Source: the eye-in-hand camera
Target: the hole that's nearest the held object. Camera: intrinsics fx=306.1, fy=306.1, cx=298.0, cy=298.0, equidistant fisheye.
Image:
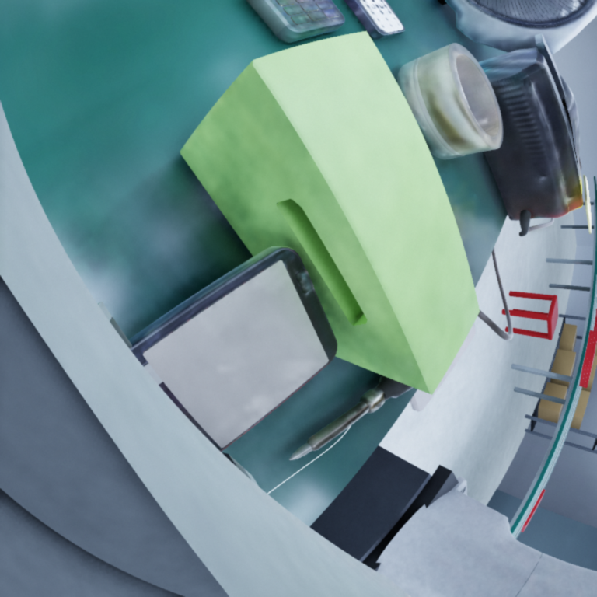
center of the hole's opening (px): (328, 271)
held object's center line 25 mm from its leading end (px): (261, 344)
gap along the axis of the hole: 4.5 mm
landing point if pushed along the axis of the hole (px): (323, 294)
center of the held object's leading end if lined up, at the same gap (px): (319, 280)
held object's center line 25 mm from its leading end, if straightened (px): (268, 352)

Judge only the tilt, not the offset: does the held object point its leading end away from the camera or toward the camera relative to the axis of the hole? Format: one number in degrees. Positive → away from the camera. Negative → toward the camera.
4

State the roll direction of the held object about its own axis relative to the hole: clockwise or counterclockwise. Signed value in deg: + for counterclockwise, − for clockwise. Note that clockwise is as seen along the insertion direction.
-1

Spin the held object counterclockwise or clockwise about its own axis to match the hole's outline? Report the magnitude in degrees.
1° counterclockwise

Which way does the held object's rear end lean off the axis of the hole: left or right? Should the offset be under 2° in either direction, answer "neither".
left

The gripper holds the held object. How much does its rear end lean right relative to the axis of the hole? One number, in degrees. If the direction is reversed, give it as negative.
-8

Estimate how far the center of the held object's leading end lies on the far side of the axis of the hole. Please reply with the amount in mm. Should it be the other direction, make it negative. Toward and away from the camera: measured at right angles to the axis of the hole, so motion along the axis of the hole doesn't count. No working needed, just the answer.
15.7

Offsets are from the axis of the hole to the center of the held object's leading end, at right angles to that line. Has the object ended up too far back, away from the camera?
Yes
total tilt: 9°
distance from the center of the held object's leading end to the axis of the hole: 16.3 mm
